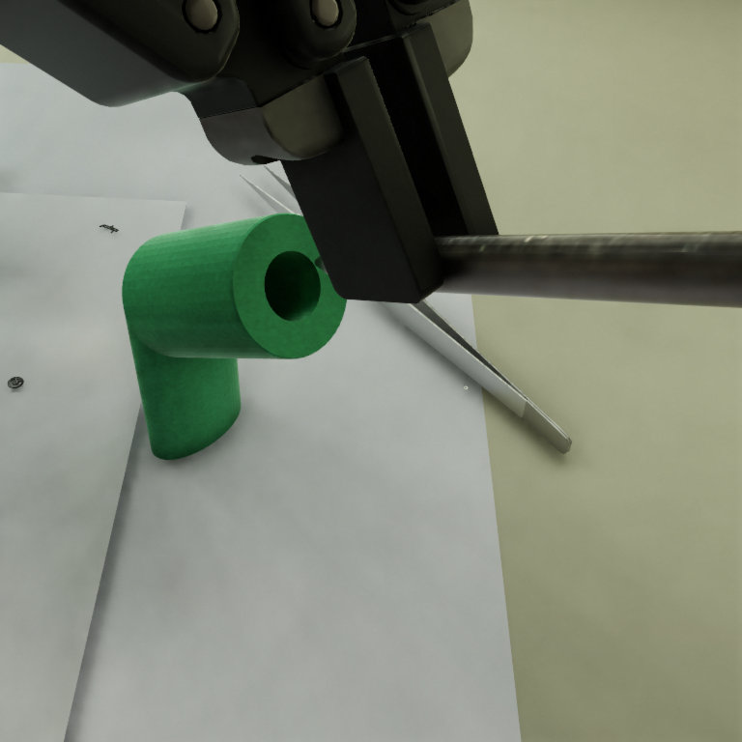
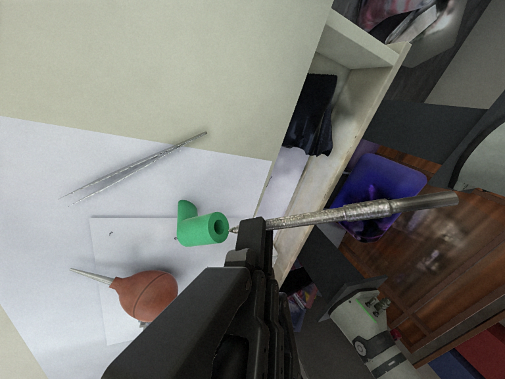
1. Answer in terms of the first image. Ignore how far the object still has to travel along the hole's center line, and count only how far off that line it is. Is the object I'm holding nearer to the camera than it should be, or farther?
It's nearer than it should be.

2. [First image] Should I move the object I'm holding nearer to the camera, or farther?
I should move it farther.

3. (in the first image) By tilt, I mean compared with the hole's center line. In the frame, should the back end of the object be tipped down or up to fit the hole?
up

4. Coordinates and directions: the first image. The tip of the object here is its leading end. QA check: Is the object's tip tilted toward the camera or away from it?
The tip is tilted 4° away from the camera.

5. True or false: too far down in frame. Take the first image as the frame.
False

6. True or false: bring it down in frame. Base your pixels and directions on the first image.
True
